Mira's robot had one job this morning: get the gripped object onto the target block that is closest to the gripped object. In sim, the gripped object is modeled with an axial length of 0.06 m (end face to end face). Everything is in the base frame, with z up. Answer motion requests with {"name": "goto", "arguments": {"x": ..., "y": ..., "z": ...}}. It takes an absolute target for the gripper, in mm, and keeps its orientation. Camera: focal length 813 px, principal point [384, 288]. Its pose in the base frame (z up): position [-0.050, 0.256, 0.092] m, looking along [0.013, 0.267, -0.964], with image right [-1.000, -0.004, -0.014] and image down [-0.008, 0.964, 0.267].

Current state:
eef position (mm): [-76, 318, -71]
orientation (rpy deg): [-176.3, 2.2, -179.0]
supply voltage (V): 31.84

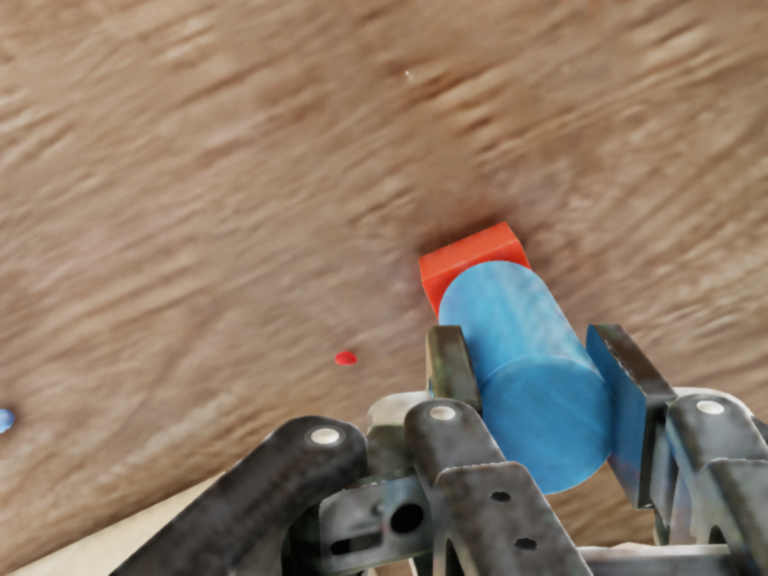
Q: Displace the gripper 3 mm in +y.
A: {"name": "goto", "arguments": {"x": -76, "y": 321, "z": -71}}
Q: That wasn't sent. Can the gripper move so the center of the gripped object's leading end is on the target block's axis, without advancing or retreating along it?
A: {"name": "goto", "arguments": {"x": -81, "y": 332, "z": -71}}
